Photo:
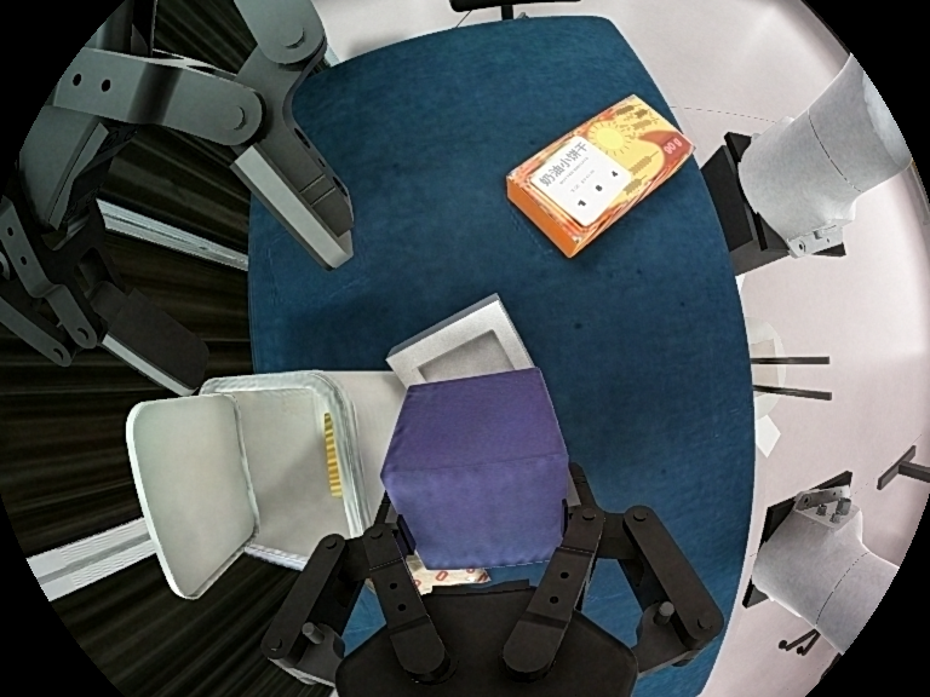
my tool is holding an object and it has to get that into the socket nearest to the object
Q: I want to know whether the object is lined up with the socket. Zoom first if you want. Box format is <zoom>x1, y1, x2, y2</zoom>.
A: <zoom>240, 180, 660, 600</zoom>
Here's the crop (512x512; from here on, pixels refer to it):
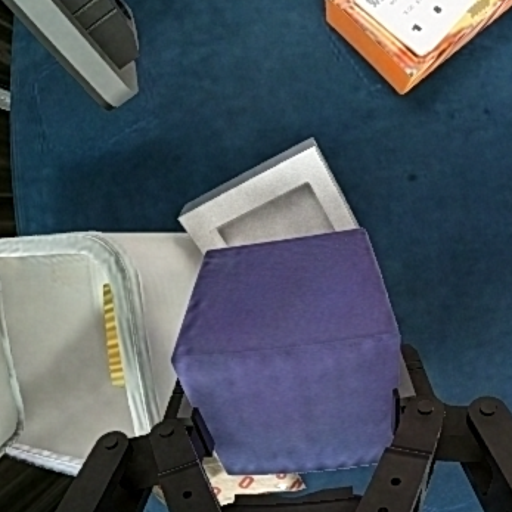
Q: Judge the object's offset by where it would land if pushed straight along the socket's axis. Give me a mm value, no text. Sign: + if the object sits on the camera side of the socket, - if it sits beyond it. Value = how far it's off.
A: 14.5
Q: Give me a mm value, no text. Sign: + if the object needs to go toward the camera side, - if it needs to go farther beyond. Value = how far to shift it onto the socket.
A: -14.5
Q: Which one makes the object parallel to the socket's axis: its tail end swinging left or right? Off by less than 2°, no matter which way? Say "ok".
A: ok
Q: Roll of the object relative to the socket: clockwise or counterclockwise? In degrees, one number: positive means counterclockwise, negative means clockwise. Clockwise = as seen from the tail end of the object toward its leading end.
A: -19
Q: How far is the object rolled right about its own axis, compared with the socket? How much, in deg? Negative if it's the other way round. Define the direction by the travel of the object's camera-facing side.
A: +19
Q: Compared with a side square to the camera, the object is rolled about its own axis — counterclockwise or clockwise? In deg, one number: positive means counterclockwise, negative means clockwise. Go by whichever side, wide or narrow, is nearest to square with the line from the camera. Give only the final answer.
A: +7
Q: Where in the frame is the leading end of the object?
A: [296, 303]
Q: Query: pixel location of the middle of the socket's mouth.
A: [285, 252]
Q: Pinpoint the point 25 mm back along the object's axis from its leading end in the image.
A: [297, 339]
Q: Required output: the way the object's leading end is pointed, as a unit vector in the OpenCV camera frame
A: [0.03, -0.40, 0.92]
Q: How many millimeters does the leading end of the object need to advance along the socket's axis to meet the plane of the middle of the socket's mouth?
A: 74.9 mm
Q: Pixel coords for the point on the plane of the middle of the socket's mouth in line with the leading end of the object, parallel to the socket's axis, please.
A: [293, 232]
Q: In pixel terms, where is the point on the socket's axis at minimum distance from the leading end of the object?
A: [285, 327]
